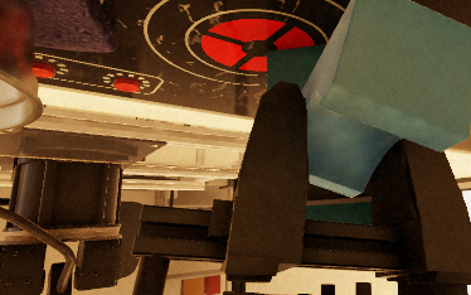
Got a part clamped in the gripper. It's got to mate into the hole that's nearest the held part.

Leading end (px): (323, 148)

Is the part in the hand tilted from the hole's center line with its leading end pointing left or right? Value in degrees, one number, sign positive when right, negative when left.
-25

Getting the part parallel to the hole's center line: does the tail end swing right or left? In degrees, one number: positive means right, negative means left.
-25
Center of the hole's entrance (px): (329, 156)

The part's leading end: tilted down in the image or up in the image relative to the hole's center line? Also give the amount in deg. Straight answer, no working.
8° down
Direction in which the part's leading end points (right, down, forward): [-0.28, 0.35, 0.89]

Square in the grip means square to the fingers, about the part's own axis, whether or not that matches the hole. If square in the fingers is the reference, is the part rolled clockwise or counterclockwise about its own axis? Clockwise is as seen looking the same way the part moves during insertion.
Clockwise

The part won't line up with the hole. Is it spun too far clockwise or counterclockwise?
It's spun 19° too far clockwise.

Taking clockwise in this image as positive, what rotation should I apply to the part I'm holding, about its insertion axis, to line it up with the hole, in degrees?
-19°
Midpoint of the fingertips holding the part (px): (342, 103)
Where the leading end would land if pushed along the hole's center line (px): (328, 155)
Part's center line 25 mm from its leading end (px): (348, 122)

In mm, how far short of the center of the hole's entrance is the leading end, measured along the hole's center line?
Can't tell exactly when looking along the axis: roughly 4 to 20 mm. A look from the side would settle it.

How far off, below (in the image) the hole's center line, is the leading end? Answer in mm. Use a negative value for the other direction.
0
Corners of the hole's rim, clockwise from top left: (285, 120), (369, 111), (377, 196), (288, 202)
